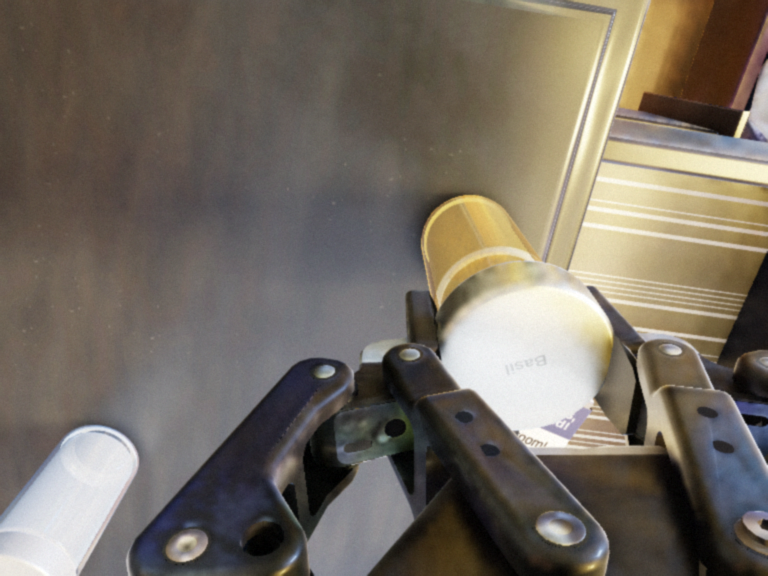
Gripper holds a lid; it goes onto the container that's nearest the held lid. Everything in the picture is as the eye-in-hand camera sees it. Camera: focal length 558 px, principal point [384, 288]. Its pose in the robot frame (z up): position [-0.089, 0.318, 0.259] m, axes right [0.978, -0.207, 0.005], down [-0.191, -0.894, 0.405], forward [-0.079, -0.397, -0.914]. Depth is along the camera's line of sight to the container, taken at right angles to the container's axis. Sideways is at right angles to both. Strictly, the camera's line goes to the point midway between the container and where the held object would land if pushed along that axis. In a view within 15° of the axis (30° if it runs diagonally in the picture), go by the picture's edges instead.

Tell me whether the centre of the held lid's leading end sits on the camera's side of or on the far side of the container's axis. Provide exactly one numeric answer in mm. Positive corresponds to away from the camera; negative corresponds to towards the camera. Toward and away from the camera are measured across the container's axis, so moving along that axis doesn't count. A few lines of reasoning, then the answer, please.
Leading end at [514, 334], container at [496, 307]
Gap along the axis ≈ 44.9 mm
Pushed straight on, it lands at [485, 271]
Its miss has a component of 37.6 px towards the camera
Scale that way ≈ 2.61 px/mm
Offset = 37.6 / 2.61 = 14.4 mm
So: -14.4
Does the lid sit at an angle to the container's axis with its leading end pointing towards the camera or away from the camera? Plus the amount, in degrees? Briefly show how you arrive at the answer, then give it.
If it were straight, the lid would be seen about 31° from end-on
It's seen about 36° from end-on
Its back end leans 36 - 31 = 5° away from the camera, so its leading end points towards the camera
So: Towards, 5 degrees
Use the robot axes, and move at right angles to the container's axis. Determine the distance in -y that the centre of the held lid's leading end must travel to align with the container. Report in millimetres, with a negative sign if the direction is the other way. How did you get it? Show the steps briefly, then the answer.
Move right ≈ -1.4 mm, along [0.97, 0.24, 0.00]
Move away from the camera ≈ 14.4 mm, along [0.24, -0.97, 0.00]
y: -1.4 × 0.24 + 14.4 × -0.97 = -14.3 mm
So: 14.3
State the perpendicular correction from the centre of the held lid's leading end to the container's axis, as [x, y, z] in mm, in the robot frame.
[2.1, -14.3, 0.0]
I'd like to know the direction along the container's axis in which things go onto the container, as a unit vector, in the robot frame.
[0.00, 0.00, -1.00]
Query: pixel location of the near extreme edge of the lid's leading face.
[484, 267]
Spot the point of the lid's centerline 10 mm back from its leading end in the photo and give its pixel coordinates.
[522, 356]
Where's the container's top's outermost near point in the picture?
[474, 256]
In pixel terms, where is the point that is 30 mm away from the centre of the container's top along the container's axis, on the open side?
[515, 350]
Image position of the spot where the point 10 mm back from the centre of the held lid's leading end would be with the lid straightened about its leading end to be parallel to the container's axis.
[522, 354]
